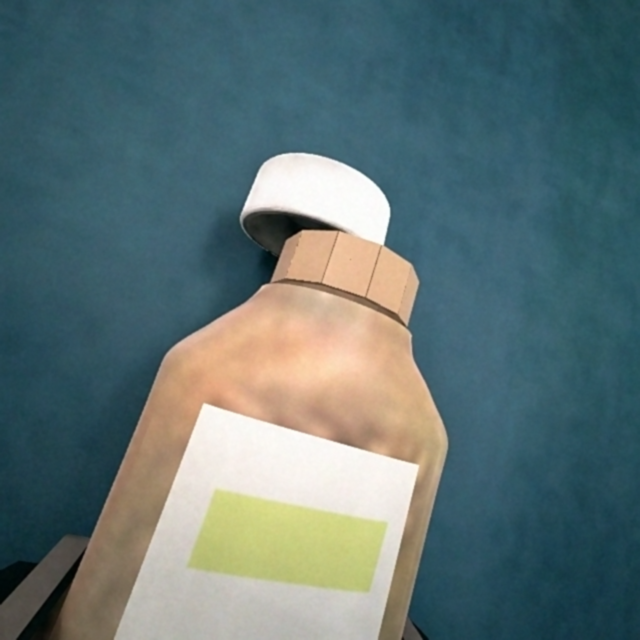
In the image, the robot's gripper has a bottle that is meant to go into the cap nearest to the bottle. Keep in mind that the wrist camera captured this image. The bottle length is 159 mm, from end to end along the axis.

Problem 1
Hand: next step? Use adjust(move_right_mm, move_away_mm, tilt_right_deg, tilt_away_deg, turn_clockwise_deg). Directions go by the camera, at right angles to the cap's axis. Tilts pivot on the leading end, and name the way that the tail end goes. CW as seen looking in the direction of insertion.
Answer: adjust(-12.4, 8.7, 2, 3, 0)
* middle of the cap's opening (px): (309, 248)
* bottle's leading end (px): (349, 267)
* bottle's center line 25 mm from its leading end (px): (320, 358)
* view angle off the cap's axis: 70.4°
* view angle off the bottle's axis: 68.0°
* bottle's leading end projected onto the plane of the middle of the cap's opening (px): (354, 250)
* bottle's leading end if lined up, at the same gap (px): (304, 263)
